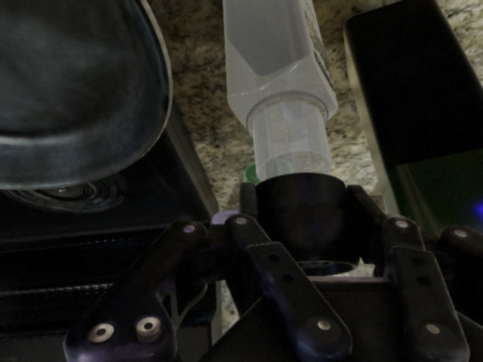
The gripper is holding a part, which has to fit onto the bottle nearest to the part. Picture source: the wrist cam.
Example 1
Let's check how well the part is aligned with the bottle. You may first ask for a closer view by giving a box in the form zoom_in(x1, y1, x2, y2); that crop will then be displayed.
zoom_in(220, 110, 420, 310)
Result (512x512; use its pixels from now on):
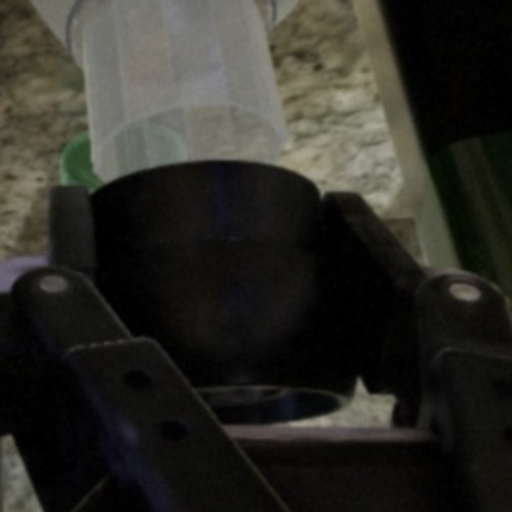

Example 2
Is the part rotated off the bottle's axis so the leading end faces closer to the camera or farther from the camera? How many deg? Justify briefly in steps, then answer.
Leading end at (198, 209)
30 mm back along its center line: (210, 360)
If it were straight, that would be at (220, 356)
The difference has a component of 3.5 px farther from the camera
At about 1.57 px/mm, that's 3.5 / 1.57 = 2.2 mm
Its back end leans asin(2.2 / 30) = 4° that way, so its leading end points closer to the camera
Answer: 4° closer

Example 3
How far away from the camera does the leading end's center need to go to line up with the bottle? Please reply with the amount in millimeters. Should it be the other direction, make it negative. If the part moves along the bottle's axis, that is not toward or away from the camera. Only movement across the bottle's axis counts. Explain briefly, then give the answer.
Leading end at (198, 209), bottle at (188, 155)
Gap along the axis ≈ 15.3 mm
Pushed straight on, it lands at (188, 143)
Its miss has a component of 11.5 px closer to the camera
Scale that way ≈ 2.37 px/mm
Offset = 11.5 / 2.37 = 4.9 mm
Answer: 4.9

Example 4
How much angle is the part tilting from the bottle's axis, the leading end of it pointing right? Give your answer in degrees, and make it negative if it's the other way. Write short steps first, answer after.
Leading end at (198, 209)
30 mm back along its center line: (210, 360)
If it were straight, that would be at (220, 356)
The difference has a component of 9.9 px left
At about 5.52 px/mm, that's 9.9 / 5.52 = 1.8 mm
Its back end leans asin(1.8 / 30) = 3° that way, so its leading end points right
Answer: 3
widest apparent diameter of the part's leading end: 242 px
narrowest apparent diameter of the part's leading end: 88 px
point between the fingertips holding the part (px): (200, 224)
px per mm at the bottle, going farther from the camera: 2.3
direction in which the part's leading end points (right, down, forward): [-0.01, -0.91, 0.40]
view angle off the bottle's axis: 61°
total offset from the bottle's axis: 4.9 mm
